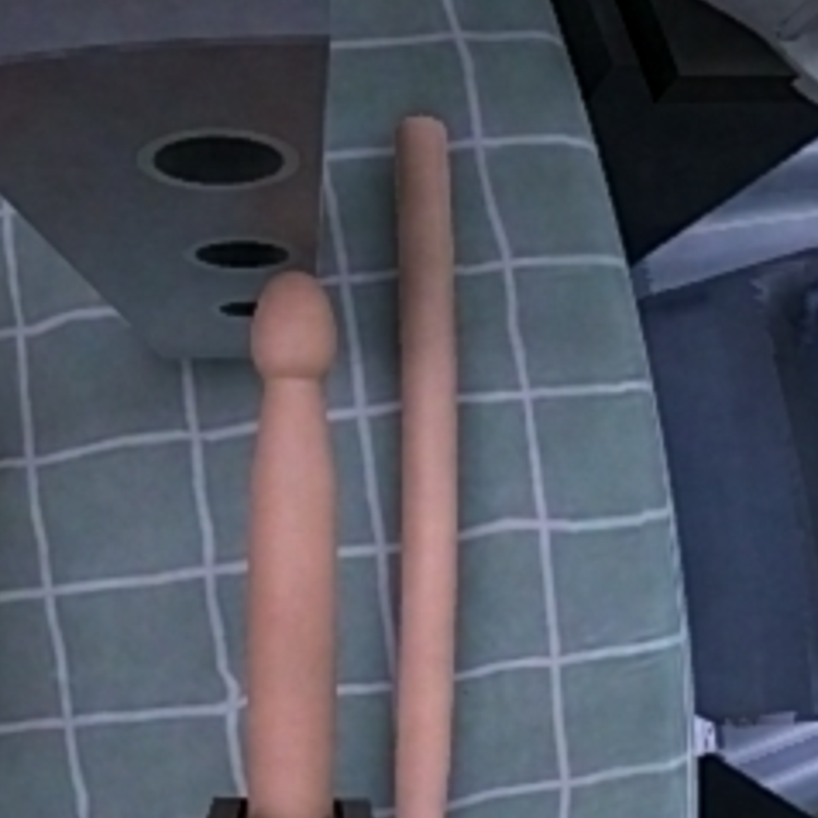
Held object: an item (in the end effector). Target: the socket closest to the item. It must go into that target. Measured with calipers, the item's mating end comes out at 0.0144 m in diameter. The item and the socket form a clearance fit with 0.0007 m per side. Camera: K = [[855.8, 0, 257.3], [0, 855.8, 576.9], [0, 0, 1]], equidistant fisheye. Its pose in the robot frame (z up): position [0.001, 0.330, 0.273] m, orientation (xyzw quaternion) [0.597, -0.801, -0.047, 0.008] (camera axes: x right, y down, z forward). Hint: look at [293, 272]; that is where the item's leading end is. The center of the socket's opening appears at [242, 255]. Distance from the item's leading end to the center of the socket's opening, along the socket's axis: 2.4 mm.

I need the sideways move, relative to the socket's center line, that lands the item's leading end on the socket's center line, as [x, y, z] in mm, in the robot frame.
[2.5, 8.1, 2.0]
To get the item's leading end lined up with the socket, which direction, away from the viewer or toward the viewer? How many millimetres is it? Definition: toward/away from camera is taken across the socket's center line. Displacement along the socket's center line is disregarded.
1.8 mm toward
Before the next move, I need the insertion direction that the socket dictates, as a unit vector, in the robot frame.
[0.96, -0.29, 0.00]
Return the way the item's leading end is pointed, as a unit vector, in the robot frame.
[0.96, -0.29, 0.04]
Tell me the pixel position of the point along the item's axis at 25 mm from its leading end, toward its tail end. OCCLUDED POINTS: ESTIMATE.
[293, 420]
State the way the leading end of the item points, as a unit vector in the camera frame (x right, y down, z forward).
[0.00, -0.99, -0.12]
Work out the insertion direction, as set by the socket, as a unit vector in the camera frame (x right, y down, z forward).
[0.01, -1.00, -0.09]
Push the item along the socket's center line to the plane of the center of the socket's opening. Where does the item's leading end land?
[293, 258]
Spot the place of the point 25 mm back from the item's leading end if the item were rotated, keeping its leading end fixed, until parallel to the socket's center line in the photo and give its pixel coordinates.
[293, 419]
